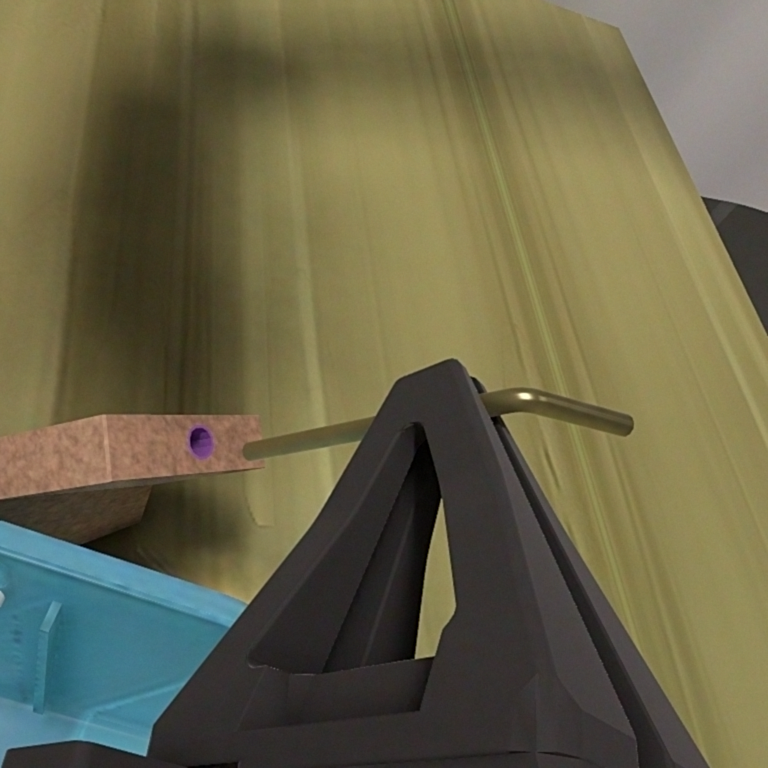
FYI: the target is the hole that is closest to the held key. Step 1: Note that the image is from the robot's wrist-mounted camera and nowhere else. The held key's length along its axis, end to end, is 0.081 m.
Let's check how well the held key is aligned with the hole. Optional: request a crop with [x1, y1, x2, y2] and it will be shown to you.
[160, 370, 410, 620]
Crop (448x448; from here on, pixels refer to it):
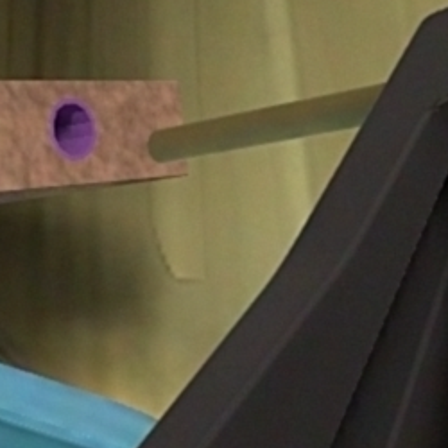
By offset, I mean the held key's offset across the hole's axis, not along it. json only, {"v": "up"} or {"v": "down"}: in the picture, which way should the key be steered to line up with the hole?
{"v": "up"}
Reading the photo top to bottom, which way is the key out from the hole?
Toward the bottom
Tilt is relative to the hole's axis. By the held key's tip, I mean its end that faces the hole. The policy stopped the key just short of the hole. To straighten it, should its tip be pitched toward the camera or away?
Its tip should be pitched toward the camera.
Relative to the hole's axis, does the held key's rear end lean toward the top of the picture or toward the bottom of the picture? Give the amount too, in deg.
Up, 1°
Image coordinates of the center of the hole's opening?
x=73, y=129
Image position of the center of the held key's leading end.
x=160, y=146
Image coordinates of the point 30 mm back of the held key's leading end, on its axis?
x=337, y=112
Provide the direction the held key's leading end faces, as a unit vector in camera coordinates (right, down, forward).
[-0.78, 0.18, 0.60]
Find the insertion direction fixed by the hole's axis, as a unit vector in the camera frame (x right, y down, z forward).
[-0.85, 0.17, 0.49]
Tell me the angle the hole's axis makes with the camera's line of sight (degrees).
47°
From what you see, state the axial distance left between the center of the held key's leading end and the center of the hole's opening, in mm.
14 mm
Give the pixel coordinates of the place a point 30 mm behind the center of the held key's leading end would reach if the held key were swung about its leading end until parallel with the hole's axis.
x=357, y=114
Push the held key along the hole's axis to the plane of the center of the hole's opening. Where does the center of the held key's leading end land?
x=80, y=159
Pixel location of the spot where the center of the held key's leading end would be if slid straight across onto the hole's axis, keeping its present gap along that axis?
x=153, y=114
